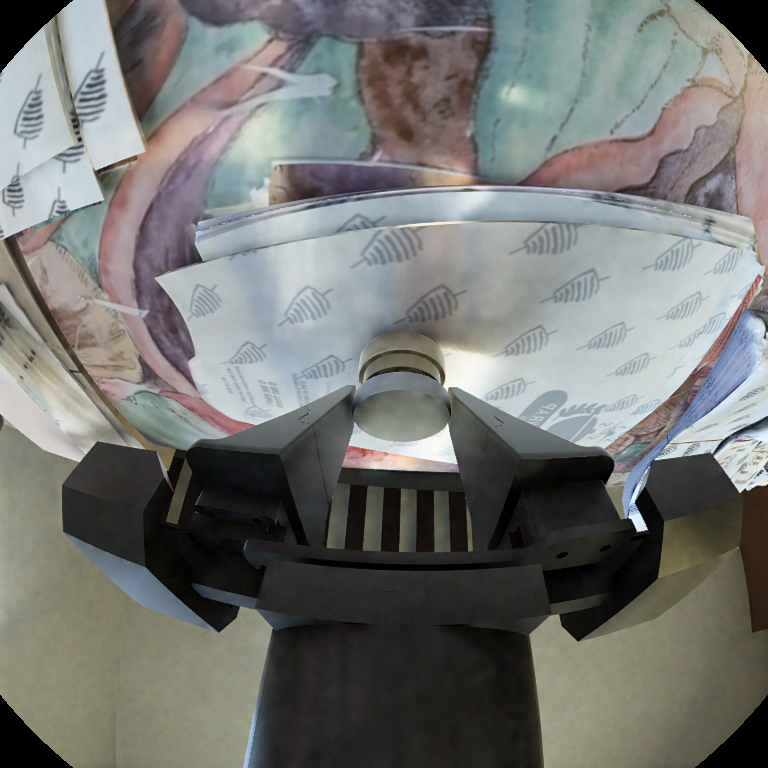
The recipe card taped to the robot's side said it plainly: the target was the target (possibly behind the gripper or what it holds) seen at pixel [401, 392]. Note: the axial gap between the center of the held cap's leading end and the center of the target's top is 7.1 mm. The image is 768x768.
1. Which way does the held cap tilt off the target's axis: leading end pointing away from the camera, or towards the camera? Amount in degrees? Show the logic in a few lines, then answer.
Leading end at [401, 402]
10 mm back along its center line: [401, 423]
If it were straight, that would be at [401, 423]
The difference has a component of 0.1 px away from the camera
At about 1.36 px/mm, that's 0.1 / 1.36 = 0.1 mm
Its tail end leans asin(0.1 / 10) = 1° that way, so its leading end points towards the camera
Final answer: Towards, 1°
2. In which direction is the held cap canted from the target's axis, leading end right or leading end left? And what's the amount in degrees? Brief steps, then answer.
Leading end at [401, 402]
10 mm back along its center line: [401, 423]
If it were straight, that would be at [401, 423]
The difference has a component of 0.1 px right
At about 2.56 px/mm, that's 0.1 / 2.56 = 0.0 mm
Its tail end leans asin(0.0 / 10) = 0° that way
Final answer: 0°
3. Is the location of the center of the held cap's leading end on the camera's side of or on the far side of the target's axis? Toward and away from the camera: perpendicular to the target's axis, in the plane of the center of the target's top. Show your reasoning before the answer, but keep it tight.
Leading end at [401, 402], target at [401, 392]
Gap along the axis ≈ 7.1 mm
Pushed straight on, it lands at [402, 388]
Its miss has a component of 4.1 px towards the camera
Scale that way ≈ 1.44 px/mm
Offset = 4.1 / 1.44 = 2.8 mm
Final answer: Camera's side
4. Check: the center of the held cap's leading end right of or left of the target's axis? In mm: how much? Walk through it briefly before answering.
Leading end at [401, 402], target at [401, 392]
Gap along the axis ≈ 7.1 mm
Pushed straight on, it lands at [402, 388]
Its miss has a component of 0.1 px right
Scale that way ≈ 2.36 px/mm
Offset = 0.1 / 2.36 = 0.0 mm
Final answer: 0.0 mm
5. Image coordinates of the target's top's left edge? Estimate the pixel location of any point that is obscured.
[362, 391]
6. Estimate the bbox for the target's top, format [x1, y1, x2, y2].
[362, 366, 441, 414]
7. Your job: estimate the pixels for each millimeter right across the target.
2.3
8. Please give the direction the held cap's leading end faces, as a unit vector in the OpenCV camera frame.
[0.04, -0.78, 0.62]
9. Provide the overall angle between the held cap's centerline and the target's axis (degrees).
1°
